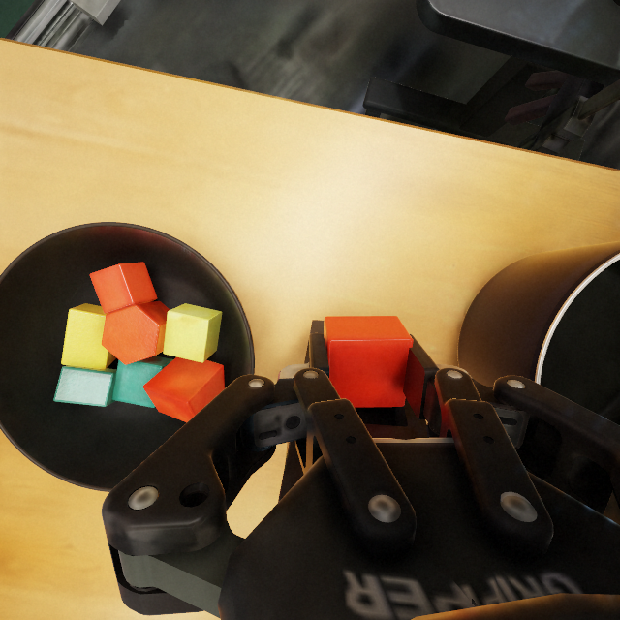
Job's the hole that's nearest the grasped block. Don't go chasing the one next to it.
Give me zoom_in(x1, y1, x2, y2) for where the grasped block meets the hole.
zoom_in(260, 290, 410, 440)
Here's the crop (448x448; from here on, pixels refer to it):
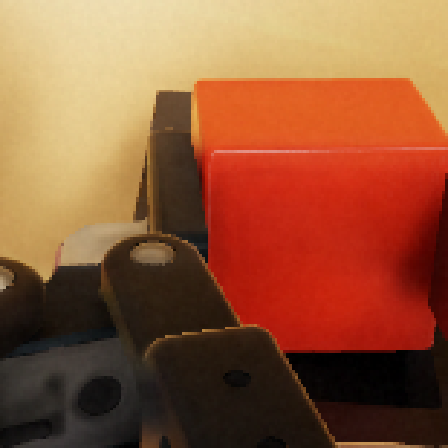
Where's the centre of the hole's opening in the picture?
[301, 331]
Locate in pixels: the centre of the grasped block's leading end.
[302, 304]
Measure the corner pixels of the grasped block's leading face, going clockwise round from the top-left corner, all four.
[187, 262], [392, 260], [433, 352], [198, 356]
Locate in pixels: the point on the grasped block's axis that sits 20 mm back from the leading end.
[310, 198]
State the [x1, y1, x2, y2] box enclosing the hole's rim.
[168, 265, 443, 409]
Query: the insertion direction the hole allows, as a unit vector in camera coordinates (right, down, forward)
[-0.01, 0.89, 0.45]
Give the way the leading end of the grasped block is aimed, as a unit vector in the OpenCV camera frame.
[-0.01, 0.92, 0.38]
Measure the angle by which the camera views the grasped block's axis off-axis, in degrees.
55
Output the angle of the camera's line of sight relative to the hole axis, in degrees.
49
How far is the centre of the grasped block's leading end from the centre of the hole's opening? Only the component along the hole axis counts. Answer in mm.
4.9 mm
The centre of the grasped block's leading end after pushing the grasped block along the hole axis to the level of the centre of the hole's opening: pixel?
[300, 327]
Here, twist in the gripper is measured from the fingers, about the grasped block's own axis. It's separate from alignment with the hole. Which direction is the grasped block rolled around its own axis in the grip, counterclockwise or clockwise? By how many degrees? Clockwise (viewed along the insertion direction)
1 degree counterclockwise
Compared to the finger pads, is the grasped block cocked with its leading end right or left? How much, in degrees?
1 degree right
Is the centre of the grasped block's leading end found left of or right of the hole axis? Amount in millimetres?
0.2 mm left
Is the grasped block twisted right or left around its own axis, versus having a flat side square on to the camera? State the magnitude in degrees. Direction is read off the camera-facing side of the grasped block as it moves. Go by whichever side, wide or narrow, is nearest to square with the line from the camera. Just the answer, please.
12 degrees right
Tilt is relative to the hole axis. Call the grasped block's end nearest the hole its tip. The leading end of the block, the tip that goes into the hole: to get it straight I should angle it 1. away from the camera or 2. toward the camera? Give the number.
1
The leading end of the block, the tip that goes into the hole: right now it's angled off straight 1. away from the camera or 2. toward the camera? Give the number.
2
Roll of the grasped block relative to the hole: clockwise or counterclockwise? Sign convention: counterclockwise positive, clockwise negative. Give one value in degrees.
7
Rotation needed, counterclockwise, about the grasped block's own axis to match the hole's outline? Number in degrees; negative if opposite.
-7
